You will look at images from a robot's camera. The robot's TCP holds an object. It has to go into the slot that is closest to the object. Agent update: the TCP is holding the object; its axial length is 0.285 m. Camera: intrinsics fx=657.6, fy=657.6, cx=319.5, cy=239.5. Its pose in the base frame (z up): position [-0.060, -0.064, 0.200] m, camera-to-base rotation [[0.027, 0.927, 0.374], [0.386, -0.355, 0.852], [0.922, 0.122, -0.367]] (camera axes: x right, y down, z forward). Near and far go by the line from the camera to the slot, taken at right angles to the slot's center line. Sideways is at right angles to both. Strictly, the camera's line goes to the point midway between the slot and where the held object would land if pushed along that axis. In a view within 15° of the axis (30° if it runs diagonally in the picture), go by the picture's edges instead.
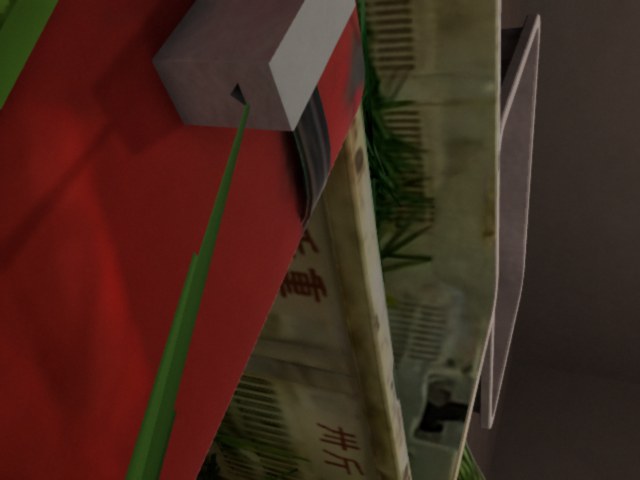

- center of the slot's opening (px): (236, 95)
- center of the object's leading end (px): (247, 103)
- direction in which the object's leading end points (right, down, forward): [0.12, -0.78, 0.61]
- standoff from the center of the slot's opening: 0.4 cm
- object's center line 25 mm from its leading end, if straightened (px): (195, 195)
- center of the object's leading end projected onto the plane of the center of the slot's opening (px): (254, 91)

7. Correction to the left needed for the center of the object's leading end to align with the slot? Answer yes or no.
yes

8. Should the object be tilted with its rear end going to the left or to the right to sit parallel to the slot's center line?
left

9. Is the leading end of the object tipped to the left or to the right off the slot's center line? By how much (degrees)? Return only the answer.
9° left

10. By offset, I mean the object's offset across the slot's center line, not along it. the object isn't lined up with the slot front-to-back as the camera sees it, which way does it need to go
back, away from the camera

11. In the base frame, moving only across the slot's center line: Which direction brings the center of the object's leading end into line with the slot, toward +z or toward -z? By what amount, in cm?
0.5 cm -z

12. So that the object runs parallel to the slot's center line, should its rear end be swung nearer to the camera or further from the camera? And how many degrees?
8° further

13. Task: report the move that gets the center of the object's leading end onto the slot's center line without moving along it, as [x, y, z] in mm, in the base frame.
[0.9, 0.5, -4.5]

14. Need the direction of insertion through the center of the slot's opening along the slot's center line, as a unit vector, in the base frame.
[-0.51, 0.86, 0.00]

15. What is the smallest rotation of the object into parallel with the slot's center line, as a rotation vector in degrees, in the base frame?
[10, 6, 1]
